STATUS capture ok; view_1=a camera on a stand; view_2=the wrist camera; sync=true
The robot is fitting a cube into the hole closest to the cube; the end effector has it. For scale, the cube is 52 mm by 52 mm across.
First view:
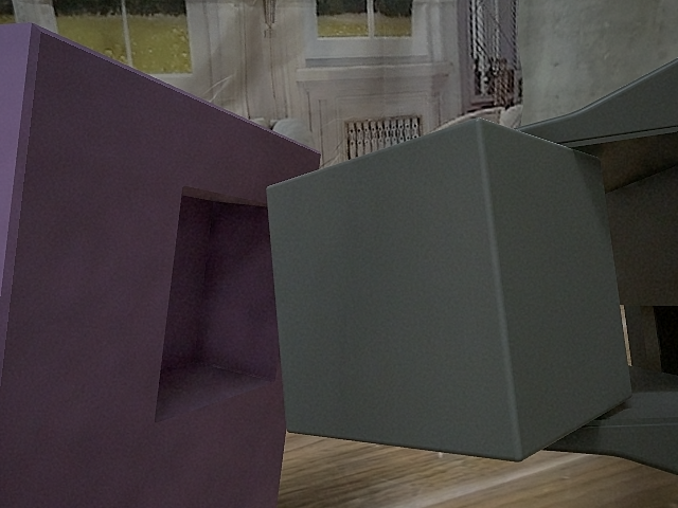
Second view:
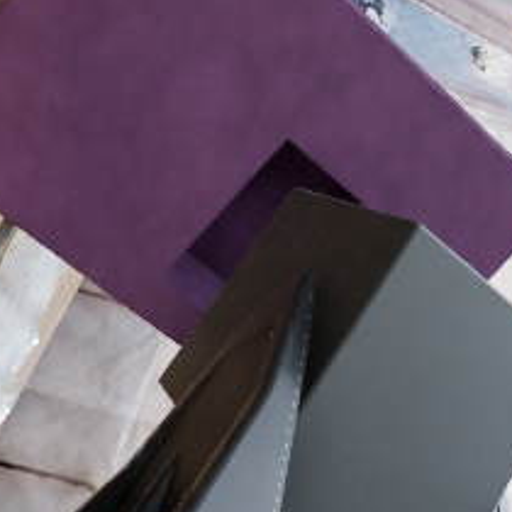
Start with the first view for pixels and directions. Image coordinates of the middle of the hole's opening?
[236, 299]
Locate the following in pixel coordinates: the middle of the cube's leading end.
[356, 300]
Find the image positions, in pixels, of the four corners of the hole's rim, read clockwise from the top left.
[182, 185], [296, 209], [275, 382], [154, 423]
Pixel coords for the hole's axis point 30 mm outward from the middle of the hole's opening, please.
[339, 319]
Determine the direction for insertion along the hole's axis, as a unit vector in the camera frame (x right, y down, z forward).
[-0.91, -0.12, 0.40]
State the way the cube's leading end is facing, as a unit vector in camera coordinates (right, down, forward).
[-0.72, 0.13, 0.68]
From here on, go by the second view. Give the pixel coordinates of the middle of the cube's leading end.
[309, 333]
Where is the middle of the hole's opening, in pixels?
[295, 268]
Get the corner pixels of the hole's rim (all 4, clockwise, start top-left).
[287, 138], [425, 258], [303, 387], [159, 278]
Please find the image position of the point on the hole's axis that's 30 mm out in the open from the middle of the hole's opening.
[297, 311]
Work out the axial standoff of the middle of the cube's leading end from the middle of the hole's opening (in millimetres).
33.4 mm
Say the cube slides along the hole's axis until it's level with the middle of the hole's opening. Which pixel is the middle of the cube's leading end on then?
[306, 282]
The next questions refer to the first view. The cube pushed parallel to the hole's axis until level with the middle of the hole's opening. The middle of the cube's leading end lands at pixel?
[241, 280]
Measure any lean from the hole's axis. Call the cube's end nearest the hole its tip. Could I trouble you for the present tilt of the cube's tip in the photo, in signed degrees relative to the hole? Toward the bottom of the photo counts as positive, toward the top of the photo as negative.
+10.8°
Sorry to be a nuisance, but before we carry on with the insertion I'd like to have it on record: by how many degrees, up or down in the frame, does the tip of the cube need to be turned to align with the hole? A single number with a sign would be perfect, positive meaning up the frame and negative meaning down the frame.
+10.8°
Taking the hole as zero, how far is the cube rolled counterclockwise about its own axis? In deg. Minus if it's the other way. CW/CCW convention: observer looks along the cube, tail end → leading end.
1.8
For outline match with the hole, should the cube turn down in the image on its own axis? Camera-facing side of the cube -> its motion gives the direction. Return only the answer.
no
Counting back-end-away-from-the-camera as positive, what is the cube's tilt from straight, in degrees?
-21.8 degrees
